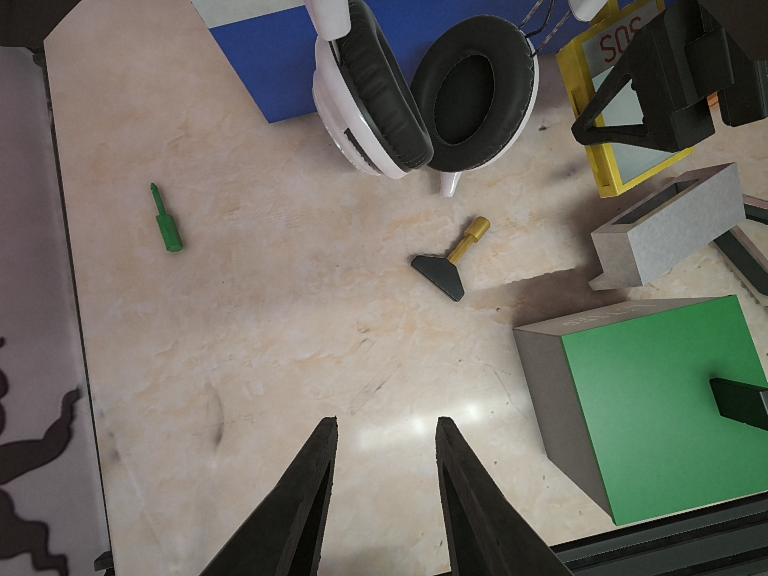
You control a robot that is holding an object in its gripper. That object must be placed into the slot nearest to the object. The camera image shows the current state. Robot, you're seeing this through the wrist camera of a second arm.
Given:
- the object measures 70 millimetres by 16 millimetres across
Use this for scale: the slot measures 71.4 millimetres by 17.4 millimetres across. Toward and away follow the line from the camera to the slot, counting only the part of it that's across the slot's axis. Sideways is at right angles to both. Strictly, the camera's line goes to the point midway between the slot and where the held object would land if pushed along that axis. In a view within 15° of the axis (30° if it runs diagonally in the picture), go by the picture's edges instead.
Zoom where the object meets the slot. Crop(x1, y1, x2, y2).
crop(458, 0, 768, 310)
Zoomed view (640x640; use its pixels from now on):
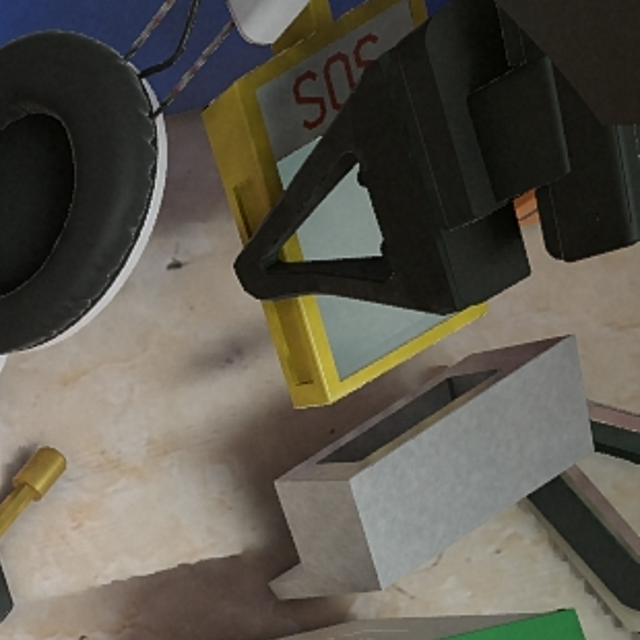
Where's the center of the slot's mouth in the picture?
(406, 417)
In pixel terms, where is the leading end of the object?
(387, 362)
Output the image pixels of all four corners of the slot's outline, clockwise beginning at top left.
(313, 464), (448, 377), (505, 367), (359, 461)
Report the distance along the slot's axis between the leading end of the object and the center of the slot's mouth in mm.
23.3 mm
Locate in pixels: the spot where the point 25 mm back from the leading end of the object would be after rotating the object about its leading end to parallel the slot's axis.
(372, 303)
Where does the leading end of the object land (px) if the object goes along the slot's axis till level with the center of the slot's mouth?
(401, 414)
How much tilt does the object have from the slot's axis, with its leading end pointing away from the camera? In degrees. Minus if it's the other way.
-1
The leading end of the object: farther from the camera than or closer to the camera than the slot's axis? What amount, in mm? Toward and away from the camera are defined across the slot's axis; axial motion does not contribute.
Can't tell exactly from this view: probably between 0.0 mm and 10.0 mm farther. A closer look or another angle would help.
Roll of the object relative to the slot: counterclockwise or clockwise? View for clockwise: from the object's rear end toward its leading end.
clockwise
